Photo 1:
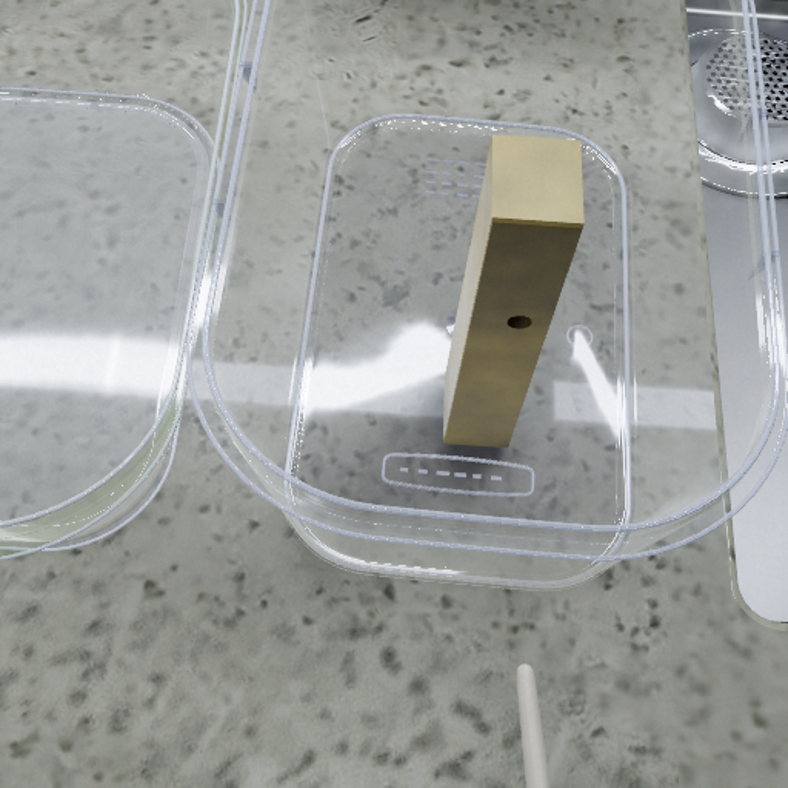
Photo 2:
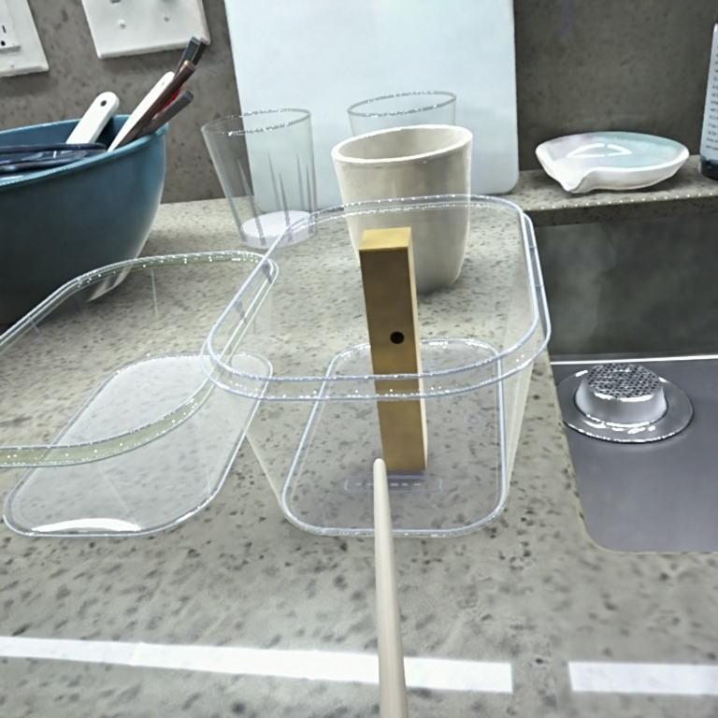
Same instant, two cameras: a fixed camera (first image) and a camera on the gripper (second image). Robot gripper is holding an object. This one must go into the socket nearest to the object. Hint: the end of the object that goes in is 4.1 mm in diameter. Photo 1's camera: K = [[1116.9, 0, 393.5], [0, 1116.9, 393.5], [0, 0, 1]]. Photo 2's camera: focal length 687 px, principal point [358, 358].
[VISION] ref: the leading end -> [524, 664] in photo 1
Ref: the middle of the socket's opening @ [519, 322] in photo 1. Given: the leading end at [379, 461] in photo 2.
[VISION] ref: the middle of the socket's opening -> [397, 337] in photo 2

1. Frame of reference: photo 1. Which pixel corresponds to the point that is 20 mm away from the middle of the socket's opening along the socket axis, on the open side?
[520, 400]

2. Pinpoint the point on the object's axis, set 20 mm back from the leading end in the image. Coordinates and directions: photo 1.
[536, 774]

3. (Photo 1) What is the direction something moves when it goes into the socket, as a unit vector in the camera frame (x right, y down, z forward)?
[0.04, -0.88, 0.47]

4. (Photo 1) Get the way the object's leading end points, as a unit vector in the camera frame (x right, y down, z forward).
[-0.07, -0.92, 0.38]

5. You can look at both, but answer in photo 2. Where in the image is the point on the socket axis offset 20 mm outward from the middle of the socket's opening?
[393, 363]

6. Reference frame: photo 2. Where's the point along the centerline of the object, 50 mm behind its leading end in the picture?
[388, 609]

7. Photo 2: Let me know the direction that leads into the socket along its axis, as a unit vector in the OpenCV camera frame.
[0.11, -0.50, 0.86]

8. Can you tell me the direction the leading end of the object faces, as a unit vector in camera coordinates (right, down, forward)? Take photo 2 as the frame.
[-0.02, -0.57, 0.82]

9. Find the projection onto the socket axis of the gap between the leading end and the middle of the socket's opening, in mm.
78 mm

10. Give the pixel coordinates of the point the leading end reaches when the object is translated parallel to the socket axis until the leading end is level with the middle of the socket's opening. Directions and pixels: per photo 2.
[396, 336]

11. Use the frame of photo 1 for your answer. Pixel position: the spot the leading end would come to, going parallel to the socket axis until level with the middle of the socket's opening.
[520, 320]

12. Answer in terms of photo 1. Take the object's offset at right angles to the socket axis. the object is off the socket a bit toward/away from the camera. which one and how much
toward, 1 mm

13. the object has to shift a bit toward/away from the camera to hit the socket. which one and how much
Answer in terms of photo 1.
away, 1 mm

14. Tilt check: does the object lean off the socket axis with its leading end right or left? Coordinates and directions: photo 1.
left

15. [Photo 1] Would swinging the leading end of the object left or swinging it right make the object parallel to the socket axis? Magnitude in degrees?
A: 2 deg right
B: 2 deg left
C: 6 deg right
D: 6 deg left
C

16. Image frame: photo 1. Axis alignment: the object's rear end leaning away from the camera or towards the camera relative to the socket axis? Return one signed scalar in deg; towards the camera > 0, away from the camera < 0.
-6

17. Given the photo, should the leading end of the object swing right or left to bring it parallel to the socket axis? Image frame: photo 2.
right

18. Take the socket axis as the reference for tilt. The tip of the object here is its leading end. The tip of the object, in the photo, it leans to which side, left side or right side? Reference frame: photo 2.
left
